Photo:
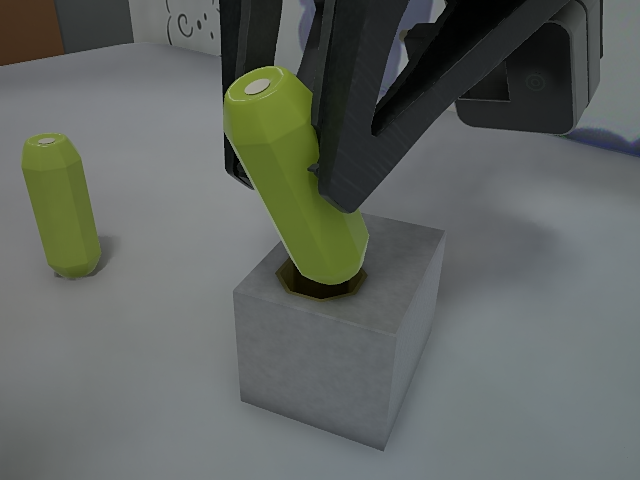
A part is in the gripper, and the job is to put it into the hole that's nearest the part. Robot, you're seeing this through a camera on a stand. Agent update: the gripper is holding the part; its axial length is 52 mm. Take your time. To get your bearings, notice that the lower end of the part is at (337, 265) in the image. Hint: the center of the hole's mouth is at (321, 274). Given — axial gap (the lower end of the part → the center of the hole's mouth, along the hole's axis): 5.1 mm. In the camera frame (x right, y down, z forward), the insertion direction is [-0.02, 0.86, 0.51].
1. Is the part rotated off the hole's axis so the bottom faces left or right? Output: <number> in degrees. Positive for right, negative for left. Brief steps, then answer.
Bottom at (337, 265)
50 mm back along its center line: (260, 93)
If it were straight, that would be at (346, 60)
The difference has a component of 82.9 px left
At about 5.05 px/mm, that's 82.9 / 5.05 = 16.4 mm
Its top leans asin(16.4 / 50) = 19° that way, so its bottom points right
Final answer: 19

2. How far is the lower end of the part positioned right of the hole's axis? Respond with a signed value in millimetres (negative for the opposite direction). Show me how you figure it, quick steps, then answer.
Bottom at (337, 265), hole at (321, 274)
Gap along the axis ≈ 5.1 mm
Pushed straight in, it lands at (337, 281)
Its miss has a component of 15.9 px right
Scale that way ≈ 3.9 px/mm
Offset = 15.9 / 3.9 = 4.1 mm
Final answer: 4.1

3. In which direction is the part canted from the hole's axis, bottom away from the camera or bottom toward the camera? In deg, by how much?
away, 13°

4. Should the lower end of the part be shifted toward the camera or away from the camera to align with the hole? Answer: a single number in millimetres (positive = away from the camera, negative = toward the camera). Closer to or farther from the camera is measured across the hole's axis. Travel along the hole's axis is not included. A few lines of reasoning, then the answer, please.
Bottom at (337, 265), hole at (321, 274)
Gap along the axis ≈ 5.1 mm
Pushed straight in, it lands at (337, 281)
Its miss has a component of 7.3 px toward the camera
Scale that way ≈ 2.23 px/mm
Offset = 7.3 / 2.23 = 3.3 mm
Final answer: 3.3
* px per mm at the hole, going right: 3.9
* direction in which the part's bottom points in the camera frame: [0.32, 0.69, 0.65]
